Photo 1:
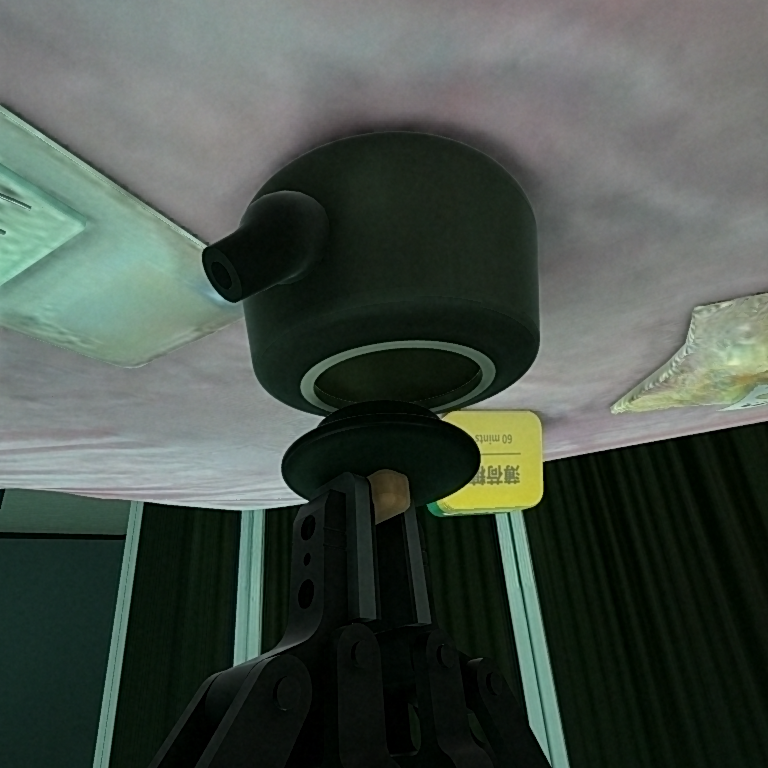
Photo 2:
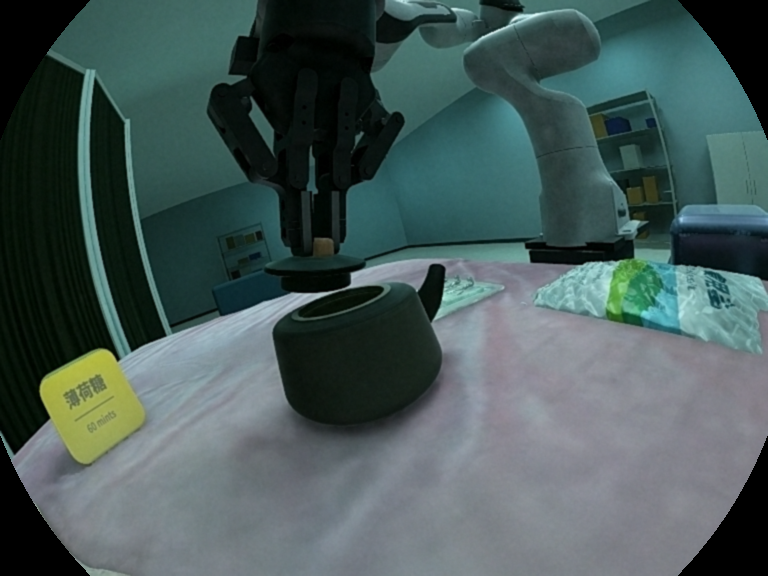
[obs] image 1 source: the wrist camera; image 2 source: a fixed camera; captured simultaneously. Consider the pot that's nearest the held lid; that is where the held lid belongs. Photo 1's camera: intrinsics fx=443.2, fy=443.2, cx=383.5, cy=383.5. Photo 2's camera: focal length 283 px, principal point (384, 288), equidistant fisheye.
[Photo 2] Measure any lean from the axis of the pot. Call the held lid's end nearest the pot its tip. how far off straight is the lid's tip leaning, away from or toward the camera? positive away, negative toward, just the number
+5°

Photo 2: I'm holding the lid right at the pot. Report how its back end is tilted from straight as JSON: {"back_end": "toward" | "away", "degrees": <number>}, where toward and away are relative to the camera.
{"back_end": "toward", "degrees": 5}

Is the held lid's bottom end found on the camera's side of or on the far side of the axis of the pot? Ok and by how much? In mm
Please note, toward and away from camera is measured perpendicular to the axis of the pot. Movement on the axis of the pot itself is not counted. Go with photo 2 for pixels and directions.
11.3 mm to the far side

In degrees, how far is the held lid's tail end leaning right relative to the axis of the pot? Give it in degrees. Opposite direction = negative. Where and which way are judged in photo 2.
+14
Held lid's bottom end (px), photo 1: (379, 437)
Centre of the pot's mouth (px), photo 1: (398, 387)
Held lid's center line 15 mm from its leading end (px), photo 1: (382, 480)
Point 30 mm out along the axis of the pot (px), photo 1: (407, 487)
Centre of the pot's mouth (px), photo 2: (340, 300)
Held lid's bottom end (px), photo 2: (315, 284)
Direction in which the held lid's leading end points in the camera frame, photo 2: [0.00, 0.97, 0.23]
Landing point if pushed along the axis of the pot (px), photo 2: (321, 301)
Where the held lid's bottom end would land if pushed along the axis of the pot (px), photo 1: (377, 405)

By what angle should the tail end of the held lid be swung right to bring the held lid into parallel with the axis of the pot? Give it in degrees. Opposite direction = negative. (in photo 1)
0

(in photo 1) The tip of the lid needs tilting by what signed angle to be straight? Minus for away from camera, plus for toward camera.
+15°

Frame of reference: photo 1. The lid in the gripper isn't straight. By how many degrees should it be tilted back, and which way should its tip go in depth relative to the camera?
15°, tip toward the camera
